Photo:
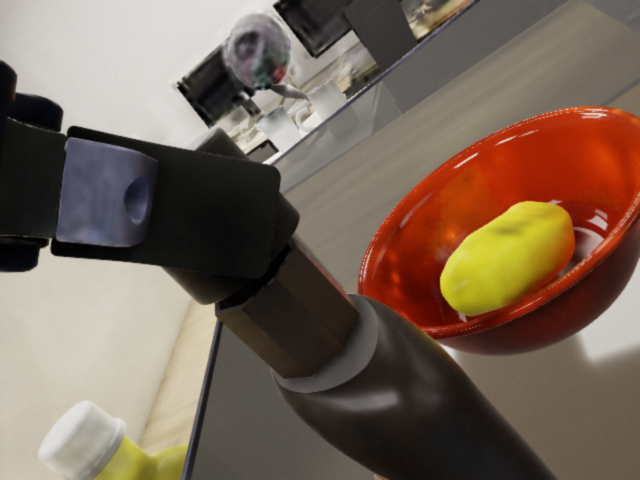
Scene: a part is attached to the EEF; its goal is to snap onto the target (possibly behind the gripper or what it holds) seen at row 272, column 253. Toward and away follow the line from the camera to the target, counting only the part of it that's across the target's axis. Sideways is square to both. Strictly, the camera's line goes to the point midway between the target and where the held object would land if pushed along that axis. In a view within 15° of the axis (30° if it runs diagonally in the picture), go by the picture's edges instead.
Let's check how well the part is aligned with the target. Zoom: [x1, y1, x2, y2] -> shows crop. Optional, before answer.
[140, 180, 340, 380]
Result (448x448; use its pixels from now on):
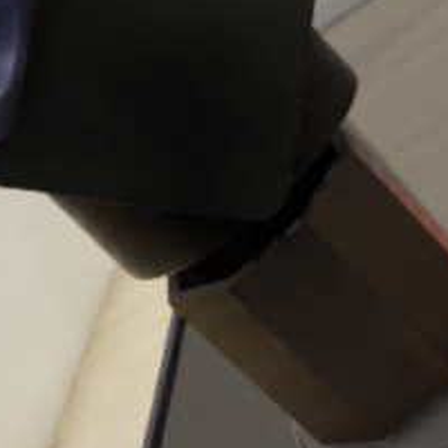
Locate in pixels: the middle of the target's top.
[254, 206]
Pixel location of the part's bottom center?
[243, 171]
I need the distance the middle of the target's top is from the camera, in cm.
12.3 cm
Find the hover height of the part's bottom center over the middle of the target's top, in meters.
0.003 m
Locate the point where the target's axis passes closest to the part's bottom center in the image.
[237, 188]
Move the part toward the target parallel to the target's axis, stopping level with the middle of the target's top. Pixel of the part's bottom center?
[260, 189]
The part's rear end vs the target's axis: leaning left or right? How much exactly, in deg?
Right, 1.6 degrees
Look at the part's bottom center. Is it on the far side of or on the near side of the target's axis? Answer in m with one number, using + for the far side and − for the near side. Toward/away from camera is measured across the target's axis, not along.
0.003
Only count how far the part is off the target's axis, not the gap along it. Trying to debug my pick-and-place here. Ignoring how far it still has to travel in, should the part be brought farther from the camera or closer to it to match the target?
Closer
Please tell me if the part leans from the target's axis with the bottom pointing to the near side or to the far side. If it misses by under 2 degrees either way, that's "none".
none
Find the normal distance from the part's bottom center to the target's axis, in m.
0.003 m
